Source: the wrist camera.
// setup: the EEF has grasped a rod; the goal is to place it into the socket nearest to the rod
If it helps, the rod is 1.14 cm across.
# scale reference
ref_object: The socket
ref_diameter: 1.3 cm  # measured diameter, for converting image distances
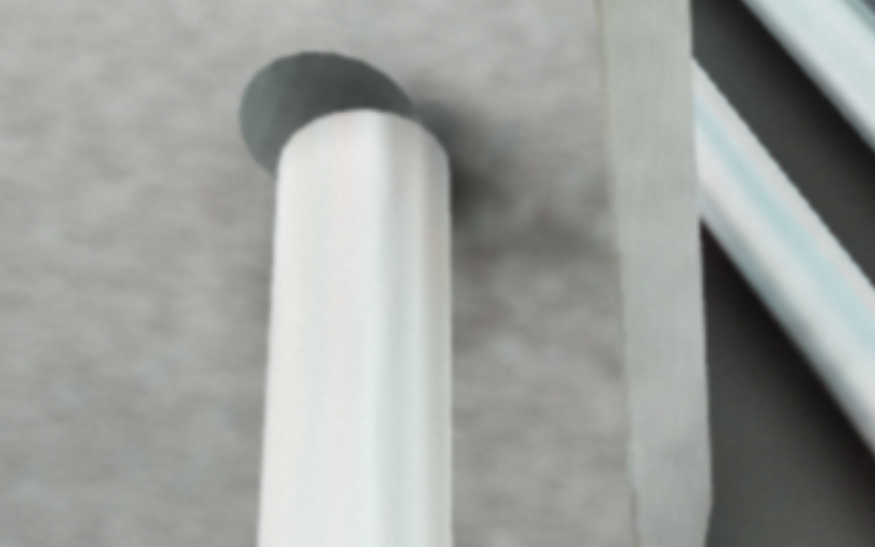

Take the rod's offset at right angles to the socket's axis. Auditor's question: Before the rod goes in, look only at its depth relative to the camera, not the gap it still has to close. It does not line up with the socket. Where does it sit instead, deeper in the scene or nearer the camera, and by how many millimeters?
Nearer the camera, 0.8 mm

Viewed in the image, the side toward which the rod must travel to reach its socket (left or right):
Left

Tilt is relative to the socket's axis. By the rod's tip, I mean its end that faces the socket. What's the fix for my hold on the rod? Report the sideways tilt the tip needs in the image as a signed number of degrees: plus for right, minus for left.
13°

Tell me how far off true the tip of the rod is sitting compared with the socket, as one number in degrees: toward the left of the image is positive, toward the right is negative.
13°

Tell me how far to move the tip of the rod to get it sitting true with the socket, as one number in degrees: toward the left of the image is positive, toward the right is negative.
-13°

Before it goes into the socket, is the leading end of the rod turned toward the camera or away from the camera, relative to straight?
toward

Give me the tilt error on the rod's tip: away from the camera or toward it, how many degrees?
Toward the camera, 4°

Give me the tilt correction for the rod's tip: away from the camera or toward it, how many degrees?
Away from the camera, 4°
